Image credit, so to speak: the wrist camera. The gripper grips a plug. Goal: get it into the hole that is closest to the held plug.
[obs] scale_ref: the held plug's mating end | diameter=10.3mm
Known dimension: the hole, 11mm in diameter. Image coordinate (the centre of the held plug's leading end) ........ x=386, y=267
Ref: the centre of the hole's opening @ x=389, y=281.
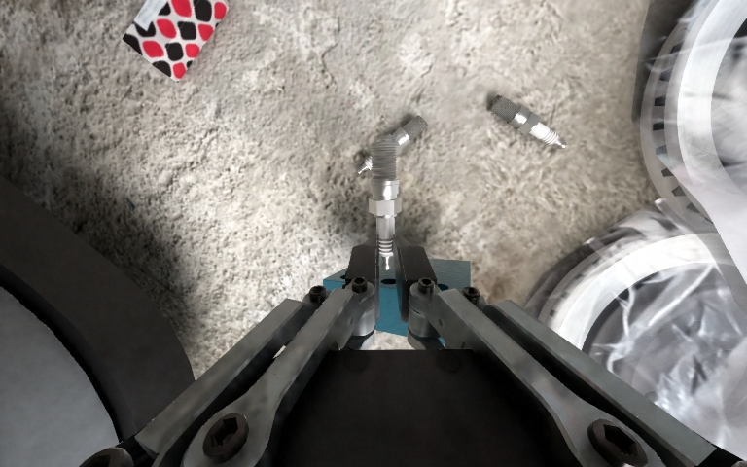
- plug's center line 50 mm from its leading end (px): x=384, y=187
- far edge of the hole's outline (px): x=389, y=278
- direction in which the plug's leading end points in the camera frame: [0.04, 0.94, 0.33]
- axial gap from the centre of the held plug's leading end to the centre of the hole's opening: 9.1 mm
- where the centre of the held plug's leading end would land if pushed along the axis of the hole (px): x=386, y=281
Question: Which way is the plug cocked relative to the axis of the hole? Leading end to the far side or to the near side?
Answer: far side
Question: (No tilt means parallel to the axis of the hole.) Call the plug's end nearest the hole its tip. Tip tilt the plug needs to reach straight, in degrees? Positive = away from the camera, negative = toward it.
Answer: -12.8°
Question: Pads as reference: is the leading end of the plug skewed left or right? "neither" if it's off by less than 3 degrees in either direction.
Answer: neither
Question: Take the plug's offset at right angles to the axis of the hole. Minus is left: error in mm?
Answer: -1.6 mm
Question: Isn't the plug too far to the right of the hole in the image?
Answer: No
